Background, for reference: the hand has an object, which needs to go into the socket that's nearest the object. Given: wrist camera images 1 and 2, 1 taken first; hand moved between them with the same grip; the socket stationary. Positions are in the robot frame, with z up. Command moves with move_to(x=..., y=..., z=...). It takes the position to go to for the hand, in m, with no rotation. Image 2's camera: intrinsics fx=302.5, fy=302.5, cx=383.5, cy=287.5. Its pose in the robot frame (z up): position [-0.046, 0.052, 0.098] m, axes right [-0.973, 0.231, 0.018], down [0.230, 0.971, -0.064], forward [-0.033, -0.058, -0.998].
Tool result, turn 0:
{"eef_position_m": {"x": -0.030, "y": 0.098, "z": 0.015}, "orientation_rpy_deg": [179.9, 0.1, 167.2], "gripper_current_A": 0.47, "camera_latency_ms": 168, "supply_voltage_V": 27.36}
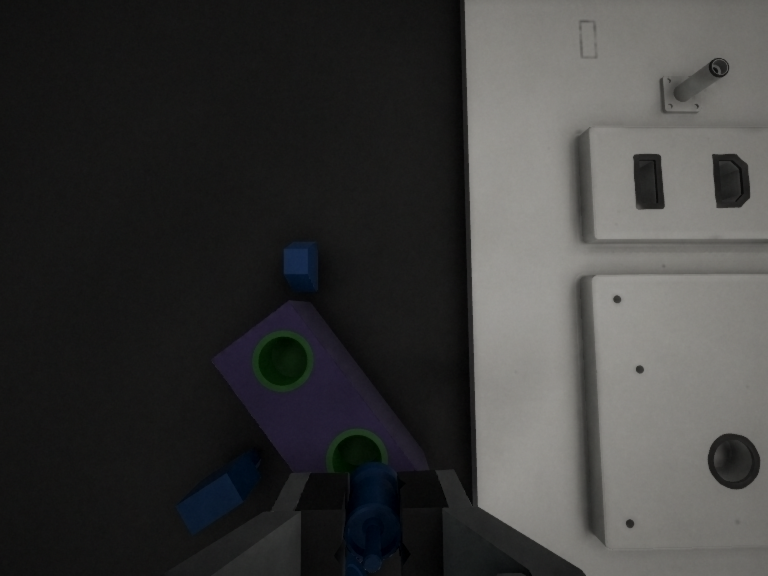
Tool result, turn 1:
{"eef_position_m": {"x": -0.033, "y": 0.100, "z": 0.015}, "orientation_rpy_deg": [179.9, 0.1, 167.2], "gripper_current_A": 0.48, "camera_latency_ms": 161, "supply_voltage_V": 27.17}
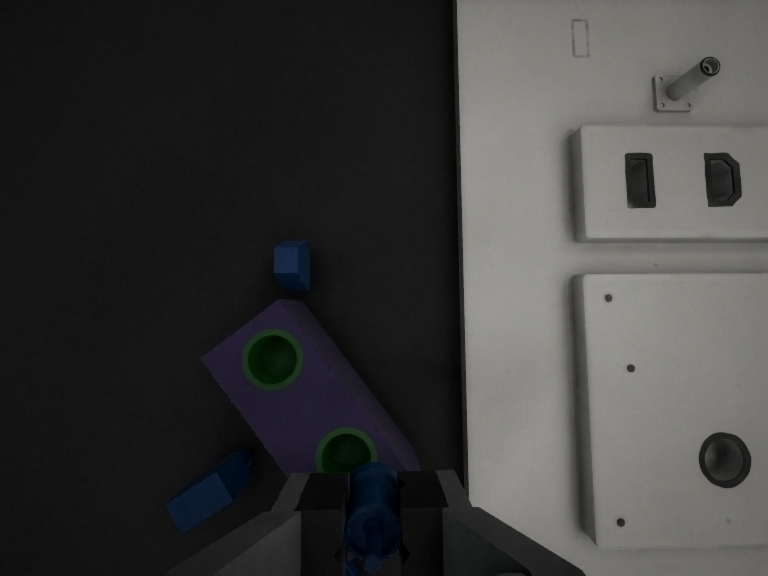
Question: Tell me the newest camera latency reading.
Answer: 161 ms
